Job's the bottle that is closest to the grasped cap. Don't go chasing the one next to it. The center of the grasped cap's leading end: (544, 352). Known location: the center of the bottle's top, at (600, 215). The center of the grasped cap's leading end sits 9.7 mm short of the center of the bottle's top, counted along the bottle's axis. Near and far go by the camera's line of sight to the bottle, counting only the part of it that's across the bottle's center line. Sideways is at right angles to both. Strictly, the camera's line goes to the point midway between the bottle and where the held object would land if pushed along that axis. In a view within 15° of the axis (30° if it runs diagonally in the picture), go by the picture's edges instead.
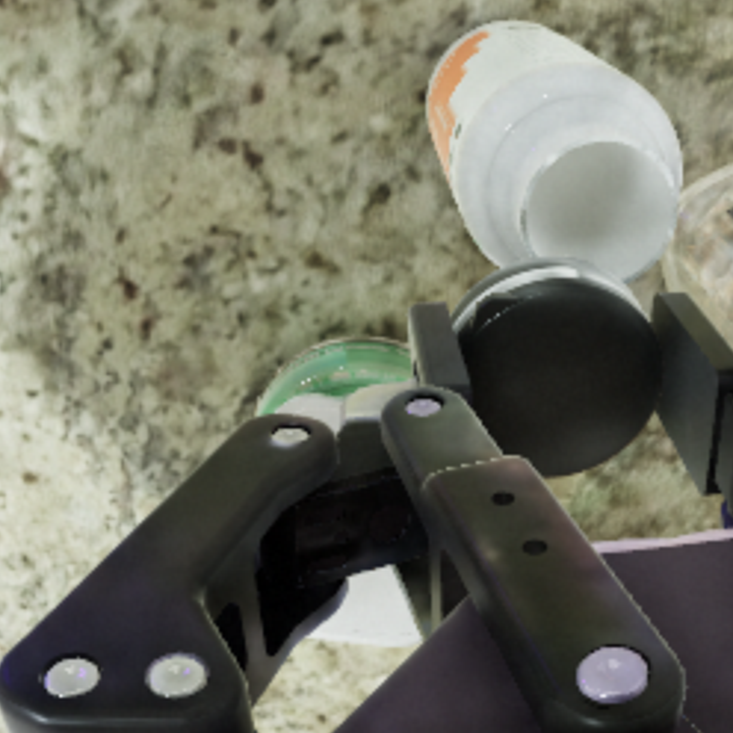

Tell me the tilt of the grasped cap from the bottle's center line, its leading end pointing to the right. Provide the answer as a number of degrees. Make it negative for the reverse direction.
2

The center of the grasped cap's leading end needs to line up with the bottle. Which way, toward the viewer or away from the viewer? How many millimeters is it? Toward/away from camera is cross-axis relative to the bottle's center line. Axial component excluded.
14 mm toward

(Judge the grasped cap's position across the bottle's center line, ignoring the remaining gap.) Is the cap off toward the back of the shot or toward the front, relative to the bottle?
Toward the back
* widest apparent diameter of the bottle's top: 165 px
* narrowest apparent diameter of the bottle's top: 149 px
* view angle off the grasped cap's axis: 30 degrees
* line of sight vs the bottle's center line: 25 degrees
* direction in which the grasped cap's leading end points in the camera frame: [0.00, -0.37, 0.93]
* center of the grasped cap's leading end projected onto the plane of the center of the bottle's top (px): (534, 330)
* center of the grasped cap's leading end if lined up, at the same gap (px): (614, 232)
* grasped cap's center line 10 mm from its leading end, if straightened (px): (555, 378)
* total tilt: 2 degrees
